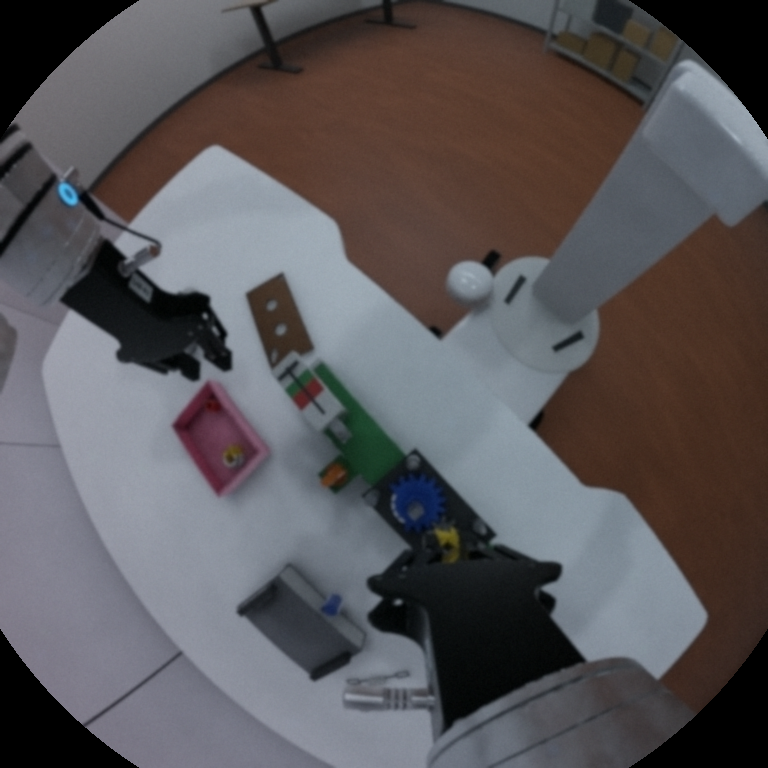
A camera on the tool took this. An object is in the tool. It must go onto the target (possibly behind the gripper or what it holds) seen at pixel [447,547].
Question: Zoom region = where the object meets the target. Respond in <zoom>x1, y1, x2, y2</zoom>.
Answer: <zoom>400, 490, 500, 590</zoom>
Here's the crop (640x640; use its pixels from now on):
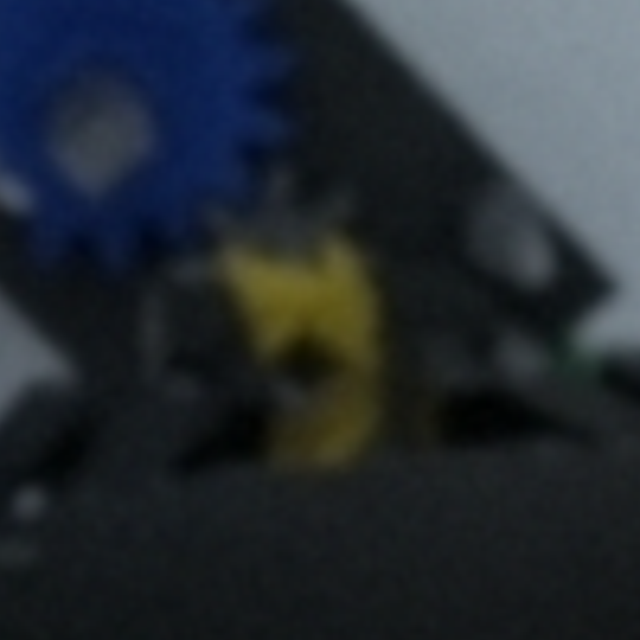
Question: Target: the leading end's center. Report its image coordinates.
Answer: (287, 366)
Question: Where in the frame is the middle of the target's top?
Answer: (302, 368)
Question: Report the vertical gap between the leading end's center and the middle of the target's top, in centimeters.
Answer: 0.36 cm
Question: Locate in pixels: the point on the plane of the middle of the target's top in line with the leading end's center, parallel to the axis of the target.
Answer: (284, 354)
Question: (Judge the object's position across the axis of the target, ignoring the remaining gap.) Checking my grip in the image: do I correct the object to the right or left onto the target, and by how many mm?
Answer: Right, 1.5 mm
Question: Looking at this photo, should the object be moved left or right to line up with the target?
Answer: It should be moved right.
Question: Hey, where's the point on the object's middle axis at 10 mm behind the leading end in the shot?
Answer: (301, 383)
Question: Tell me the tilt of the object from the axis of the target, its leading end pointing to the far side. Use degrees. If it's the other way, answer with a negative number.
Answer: +10
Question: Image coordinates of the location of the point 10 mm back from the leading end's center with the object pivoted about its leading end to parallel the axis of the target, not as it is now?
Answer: (296, 400)
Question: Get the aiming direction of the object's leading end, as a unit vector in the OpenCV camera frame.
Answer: [0.04, 0.33, 0.94]
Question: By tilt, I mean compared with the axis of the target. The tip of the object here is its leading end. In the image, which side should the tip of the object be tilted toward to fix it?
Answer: Right
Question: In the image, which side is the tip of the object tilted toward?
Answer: Left
